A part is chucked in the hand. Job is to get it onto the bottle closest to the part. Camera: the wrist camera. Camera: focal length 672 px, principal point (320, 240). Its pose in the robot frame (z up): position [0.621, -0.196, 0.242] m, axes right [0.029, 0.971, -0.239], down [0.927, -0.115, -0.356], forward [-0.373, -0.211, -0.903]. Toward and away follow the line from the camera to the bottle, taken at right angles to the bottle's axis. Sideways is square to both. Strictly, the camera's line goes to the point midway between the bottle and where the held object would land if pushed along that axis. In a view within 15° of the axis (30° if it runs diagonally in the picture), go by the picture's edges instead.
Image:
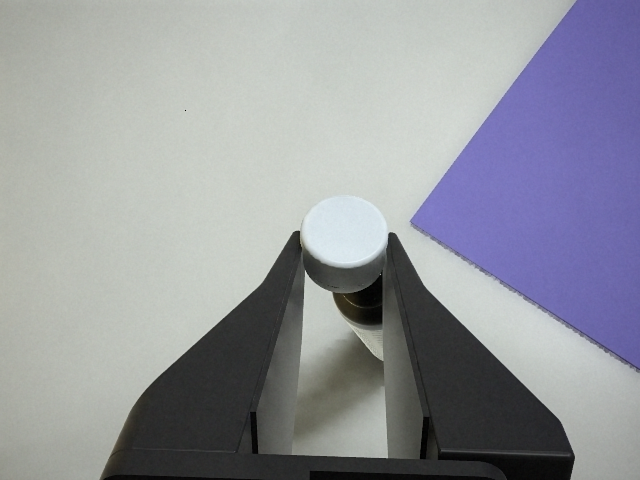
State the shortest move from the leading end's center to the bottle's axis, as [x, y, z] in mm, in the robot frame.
[0.9, 3.2, 0.0]
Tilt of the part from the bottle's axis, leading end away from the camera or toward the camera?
toward
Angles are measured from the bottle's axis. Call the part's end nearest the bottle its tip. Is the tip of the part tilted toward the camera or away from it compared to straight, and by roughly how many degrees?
Toward the camera, 4°
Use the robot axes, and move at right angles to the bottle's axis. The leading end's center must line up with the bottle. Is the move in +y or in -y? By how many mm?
+y, 3.2 mm
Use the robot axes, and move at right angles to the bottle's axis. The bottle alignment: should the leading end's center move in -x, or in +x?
+x
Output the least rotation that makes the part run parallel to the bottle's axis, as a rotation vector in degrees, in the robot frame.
[13, 11, 0]
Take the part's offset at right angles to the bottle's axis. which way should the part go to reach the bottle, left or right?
right
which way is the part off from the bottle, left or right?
left
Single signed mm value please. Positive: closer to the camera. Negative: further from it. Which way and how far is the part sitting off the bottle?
-2.2
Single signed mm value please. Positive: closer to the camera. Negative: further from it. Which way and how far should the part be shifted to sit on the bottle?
2.2
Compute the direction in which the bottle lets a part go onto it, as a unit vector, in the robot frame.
[0.00, 0.00, -1.00]
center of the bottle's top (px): (365, 275)
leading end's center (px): (343, 257)
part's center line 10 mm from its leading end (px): (344, 236)
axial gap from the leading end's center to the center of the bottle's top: 13.2 mm
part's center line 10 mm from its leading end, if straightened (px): (335, 244)
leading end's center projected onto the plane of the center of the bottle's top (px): (353, 273)
